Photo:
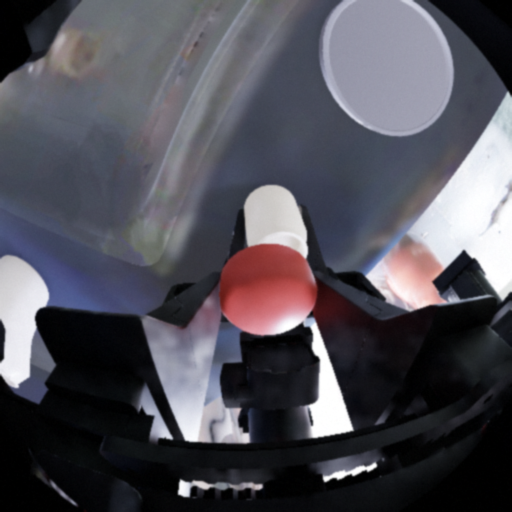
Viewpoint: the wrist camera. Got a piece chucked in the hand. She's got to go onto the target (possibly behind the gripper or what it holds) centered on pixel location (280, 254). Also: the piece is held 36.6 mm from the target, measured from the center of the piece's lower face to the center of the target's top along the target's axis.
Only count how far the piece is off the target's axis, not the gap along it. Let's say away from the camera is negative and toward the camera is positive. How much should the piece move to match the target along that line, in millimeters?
-17 mm
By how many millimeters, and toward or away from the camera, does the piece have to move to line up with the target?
17 mm away from the camera.
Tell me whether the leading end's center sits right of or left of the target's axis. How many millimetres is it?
10 mm left
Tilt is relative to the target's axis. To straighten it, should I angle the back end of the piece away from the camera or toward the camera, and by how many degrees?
Away from the camera, 6 degrees
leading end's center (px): (266,282)
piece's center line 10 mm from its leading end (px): (268,297)
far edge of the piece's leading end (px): (272,312)
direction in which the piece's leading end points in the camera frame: [-0.06, -0.57, 0.82]
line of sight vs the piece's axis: 41°
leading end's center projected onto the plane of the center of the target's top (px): (260,235)
